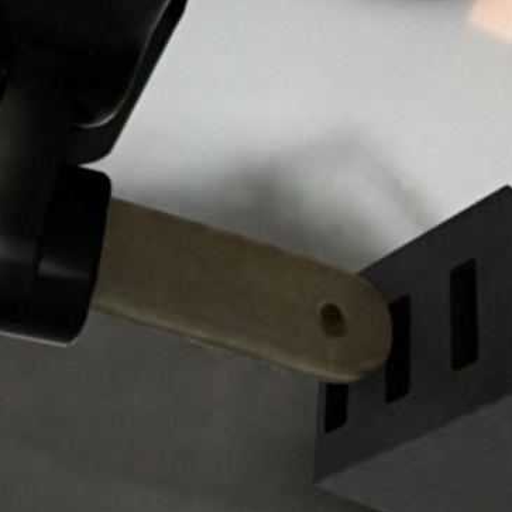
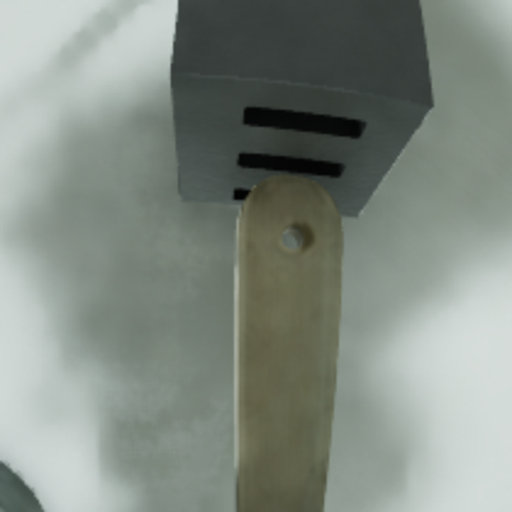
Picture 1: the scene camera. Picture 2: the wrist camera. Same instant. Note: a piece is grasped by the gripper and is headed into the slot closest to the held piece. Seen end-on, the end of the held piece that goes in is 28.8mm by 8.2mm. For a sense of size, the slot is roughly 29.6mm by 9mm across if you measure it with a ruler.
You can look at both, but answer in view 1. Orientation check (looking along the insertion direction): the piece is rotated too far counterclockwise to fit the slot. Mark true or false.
False

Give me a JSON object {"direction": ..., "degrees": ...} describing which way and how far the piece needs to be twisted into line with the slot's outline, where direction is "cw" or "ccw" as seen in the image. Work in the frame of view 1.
{"direction": "ccw", "degrees": 4}

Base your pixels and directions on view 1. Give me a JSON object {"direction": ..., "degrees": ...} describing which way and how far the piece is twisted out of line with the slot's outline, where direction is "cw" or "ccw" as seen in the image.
{"direction": "cw", "degrees": 4}

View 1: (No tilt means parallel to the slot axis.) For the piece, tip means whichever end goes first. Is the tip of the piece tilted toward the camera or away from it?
toward

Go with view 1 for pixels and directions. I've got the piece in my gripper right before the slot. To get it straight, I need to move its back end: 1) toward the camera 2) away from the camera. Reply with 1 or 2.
1

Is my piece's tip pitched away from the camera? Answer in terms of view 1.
No.

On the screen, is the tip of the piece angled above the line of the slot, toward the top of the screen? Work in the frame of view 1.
Yes

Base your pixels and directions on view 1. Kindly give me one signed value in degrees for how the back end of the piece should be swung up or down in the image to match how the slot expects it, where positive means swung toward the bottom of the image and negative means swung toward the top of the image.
-9°

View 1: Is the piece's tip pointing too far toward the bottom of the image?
No
